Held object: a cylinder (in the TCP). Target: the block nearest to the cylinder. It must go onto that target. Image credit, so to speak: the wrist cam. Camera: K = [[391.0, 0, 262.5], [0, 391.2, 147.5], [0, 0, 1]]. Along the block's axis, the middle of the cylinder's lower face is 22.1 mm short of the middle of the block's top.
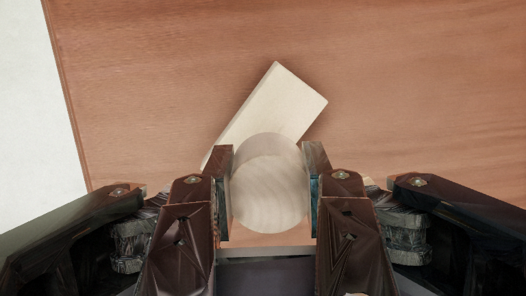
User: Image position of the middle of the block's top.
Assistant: (263, 136)
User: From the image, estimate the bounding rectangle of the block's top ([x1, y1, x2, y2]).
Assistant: [199, 62, 329, 202]
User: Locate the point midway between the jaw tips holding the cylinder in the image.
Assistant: (268, 167)
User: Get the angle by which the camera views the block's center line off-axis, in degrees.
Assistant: 16
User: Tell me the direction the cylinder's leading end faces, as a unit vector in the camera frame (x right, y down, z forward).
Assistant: [0.01, -0.29, 0.96]
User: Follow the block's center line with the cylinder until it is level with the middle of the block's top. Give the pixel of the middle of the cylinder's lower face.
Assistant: (264, 149)
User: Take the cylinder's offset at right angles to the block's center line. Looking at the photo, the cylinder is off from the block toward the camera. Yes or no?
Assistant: No
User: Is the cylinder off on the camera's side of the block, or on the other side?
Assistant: the other side
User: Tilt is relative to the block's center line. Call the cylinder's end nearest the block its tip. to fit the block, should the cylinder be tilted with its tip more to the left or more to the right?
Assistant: left
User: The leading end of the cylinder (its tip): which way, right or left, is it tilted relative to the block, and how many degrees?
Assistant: Right, 4°
